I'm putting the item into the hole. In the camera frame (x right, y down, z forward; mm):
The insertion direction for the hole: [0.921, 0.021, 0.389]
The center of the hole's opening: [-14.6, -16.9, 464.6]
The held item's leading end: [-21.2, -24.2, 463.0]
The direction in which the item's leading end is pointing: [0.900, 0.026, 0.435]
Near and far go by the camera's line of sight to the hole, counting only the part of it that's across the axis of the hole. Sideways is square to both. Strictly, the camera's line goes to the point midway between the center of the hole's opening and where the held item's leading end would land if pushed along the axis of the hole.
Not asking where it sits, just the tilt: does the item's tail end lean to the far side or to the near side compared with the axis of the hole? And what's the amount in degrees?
near side, 2.9°

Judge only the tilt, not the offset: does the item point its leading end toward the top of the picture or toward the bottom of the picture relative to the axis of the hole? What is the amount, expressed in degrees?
down, 0.5°

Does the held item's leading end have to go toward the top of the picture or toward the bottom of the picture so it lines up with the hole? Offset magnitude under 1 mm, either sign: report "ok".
down

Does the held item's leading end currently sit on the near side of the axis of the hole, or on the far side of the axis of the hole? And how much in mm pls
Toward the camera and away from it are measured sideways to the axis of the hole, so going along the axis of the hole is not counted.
far side, 1.6 mm
